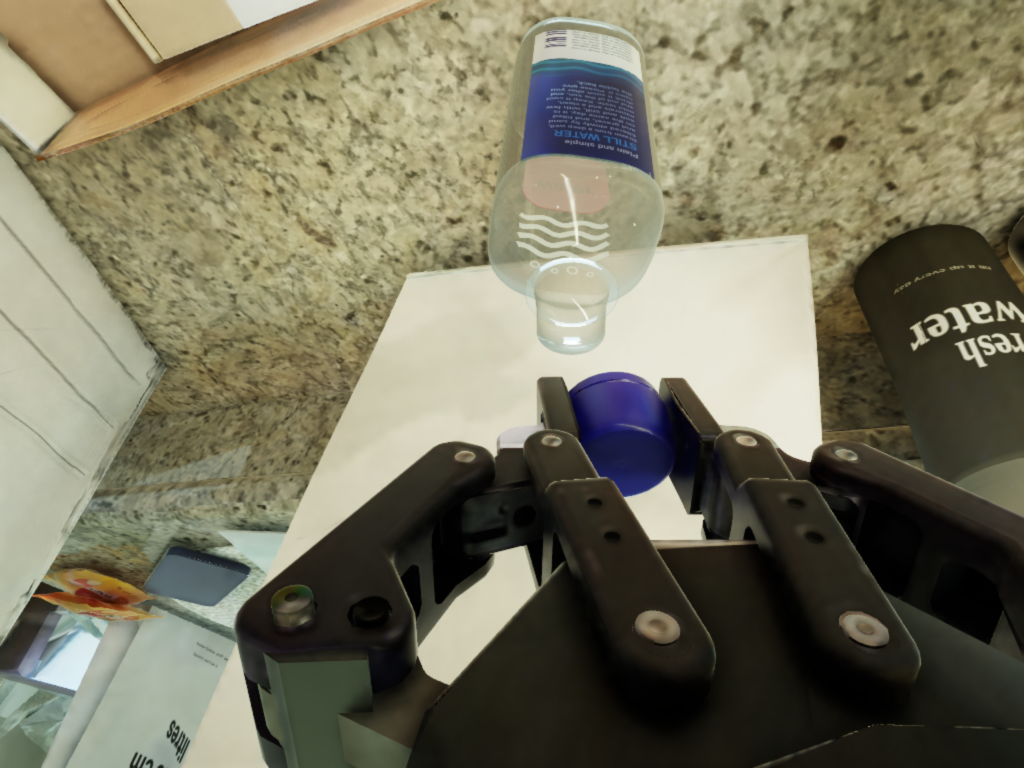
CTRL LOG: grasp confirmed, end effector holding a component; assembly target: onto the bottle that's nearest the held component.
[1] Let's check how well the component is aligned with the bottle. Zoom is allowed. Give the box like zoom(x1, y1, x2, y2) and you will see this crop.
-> zoom(420, 260, 790, 630)
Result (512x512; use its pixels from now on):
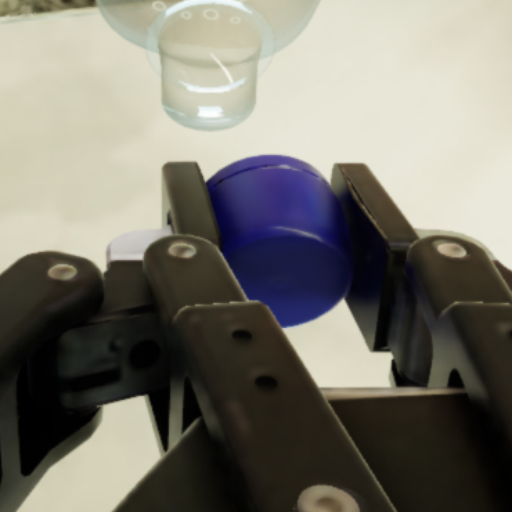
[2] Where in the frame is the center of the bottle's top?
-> [208, 100]
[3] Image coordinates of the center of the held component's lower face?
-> [262, 206]
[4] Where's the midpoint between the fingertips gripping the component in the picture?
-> [260, 202]
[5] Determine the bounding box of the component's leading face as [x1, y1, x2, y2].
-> [192, 151, 332, 255]
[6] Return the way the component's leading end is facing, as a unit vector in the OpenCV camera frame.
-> [-0.02, -0.64, 0.77]
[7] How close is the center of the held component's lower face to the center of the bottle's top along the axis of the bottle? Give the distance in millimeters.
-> 37.8 mm
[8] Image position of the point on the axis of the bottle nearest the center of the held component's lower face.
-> [205, 230]
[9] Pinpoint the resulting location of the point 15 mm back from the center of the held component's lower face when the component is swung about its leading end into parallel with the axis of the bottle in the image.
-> [264, 268]
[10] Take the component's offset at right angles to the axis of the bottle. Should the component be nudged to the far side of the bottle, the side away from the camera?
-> Yes
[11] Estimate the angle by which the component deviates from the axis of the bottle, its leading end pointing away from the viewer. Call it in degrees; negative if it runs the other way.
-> +12.0
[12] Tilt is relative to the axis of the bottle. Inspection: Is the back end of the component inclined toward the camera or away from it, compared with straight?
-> The back end is inclined 12.0° toward the camera.
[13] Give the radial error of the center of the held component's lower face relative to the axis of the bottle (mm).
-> 14.8
